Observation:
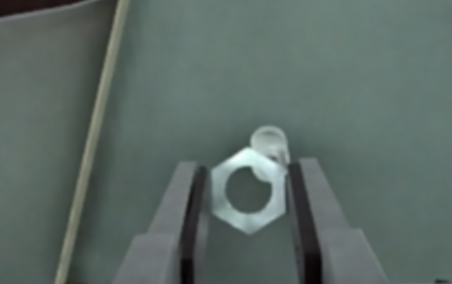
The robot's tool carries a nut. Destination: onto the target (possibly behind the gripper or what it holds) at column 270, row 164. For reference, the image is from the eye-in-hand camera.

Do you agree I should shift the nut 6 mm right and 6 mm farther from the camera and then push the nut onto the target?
No. Swing the nut's rear end 19° farther from the camera, pivoting on its leading end. Then make that move, and slide it straight on.

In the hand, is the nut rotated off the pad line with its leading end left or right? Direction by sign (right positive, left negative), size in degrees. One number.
1
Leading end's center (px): [248, 189]
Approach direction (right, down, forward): [0.00, -0.13, 0.99]
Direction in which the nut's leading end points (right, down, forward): [0.02, 0.21, 0.98]
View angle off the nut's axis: 5°
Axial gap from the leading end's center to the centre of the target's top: 28 mm
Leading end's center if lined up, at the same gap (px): [275, 210]
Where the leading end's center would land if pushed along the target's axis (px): [248, 146]
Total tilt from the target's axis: 19°
